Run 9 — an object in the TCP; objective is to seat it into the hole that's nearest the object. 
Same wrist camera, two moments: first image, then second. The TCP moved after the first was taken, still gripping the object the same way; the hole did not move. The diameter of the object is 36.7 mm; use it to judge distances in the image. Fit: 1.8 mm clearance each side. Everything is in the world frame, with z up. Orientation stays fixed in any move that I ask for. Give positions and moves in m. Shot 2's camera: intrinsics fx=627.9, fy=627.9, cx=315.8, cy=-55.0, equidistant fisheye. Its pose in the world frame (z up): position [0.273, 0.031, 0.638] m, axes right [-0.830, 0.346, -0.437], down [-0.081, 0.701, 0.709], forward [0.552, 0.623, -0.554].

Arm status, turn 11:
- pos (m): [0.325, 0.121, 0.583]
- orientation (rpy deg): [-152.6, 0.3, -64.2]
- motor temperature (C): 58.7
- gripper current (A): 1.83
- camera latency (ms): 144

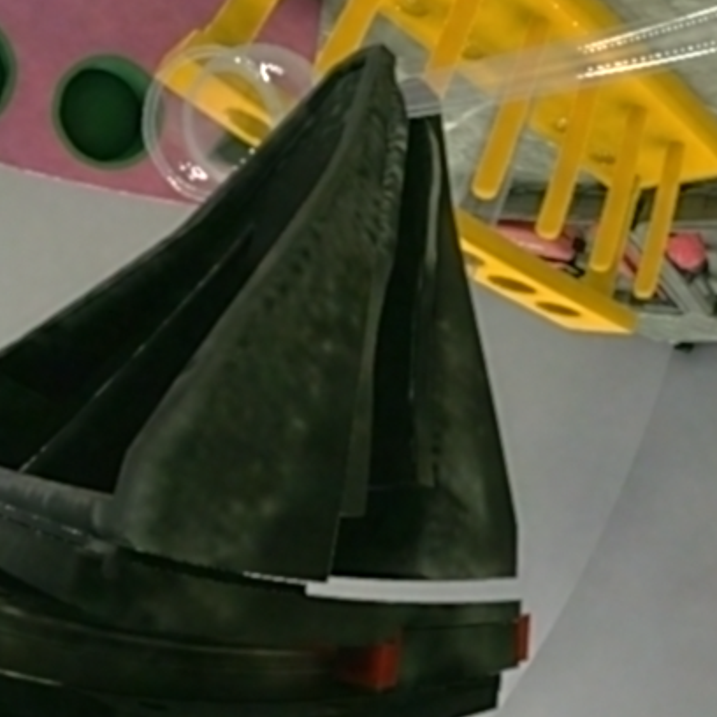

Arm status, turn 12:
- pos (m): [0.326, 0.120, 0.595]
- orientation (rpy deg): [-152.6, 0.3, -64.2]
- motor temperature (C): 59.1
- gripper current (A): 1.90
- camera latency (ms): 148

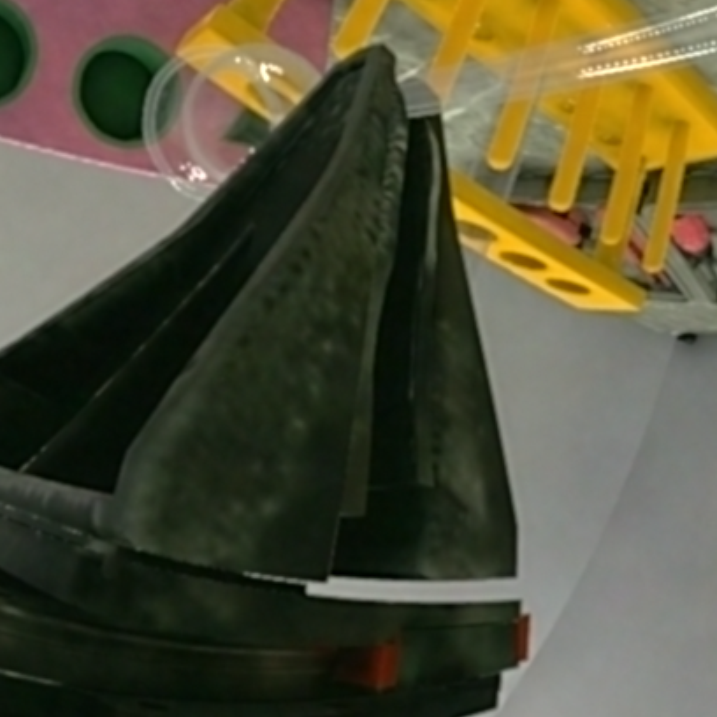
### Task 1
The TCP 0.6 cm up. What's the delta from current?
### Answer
[0.000, 0.000, 0.006]
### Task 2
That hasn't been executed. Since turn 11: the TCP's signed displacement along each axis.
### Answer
[0.001, -0.001, 0.012]
